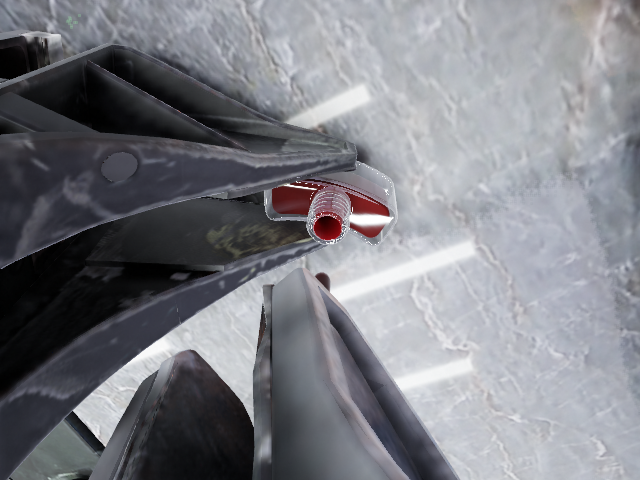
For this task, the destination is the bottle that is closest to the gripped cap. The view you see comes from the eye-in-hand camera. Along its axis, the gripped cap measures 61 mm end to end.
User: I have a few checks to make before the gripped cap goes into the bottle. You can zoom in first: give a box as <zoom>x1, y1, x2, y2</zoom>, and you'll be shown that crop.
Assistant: <zoom>280, 180, 420, 320</zoom>
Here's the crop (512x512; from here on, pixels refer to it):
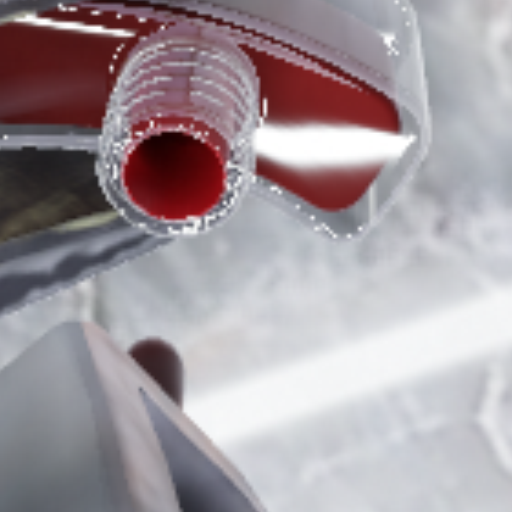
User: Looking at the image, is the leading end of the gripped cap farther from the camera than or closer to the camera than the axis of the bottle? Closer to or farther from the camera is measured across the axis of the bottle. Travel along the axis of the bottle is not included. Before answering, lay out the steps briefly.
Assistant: Leading end at (151, 359), bottle at (174, 176)
Gap along the axis ≈ 28.4 mm
Pushed straight in, it lands at (179, 153)
Its miss has a component of 24.1 px closer to the camera
Scale that way ≈ 12.13 px/mm
Offset = 24.1 / 12.13 = 2.0 mm
=> Closer
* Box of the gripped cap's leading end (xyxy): [119, 331, 184, 386]
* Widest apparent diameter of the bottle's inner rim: 99 px
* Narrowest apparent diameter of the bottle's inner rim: 88 px
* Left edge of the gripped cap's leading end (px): (119, 356)
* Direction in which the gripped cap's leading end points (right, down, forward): [-0.02, -0.46, 0.89]
